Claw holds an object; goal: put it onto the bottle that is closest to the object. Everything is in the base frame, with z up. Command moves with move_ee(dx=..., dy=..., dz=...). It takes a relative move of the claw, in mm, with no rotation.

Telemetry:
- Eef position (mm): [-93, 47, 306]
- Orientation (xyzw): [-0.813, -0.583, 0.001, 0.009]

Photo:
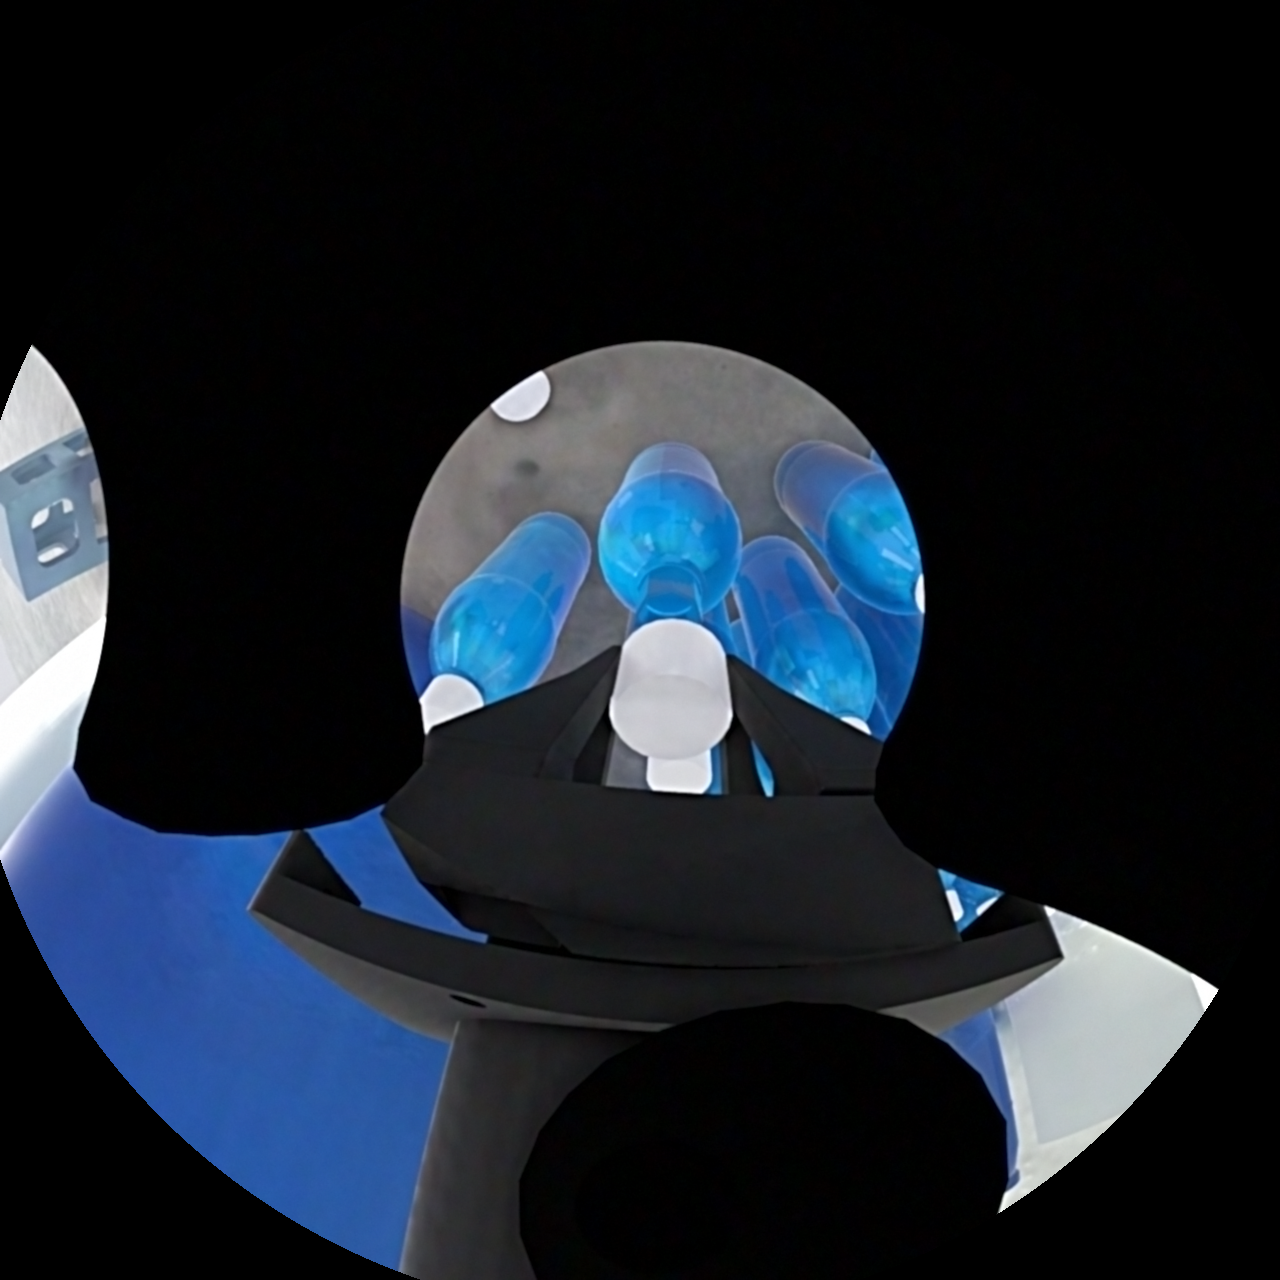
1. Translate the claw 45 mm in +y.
move_ee(dx=0, dy=45, dz=0)
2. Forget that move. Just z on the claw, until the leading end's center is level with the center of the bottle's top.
move_ee(dx=0, dy=0, dz=-41)
